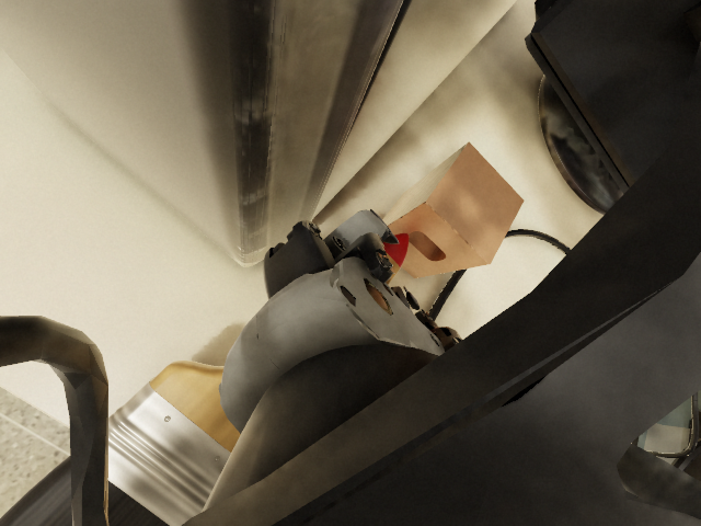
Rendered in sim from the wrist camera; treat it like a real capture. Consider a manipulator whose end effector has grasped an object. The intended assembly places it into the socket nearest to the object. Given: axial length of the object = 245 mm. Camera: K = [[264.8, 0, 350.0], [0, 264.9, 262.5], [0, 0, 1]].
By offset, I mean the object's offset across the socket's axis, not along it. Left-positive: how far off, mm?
15.8 mm
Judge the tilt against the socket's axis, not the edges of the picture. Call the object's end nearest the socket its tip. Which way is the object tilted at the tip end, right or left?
Right
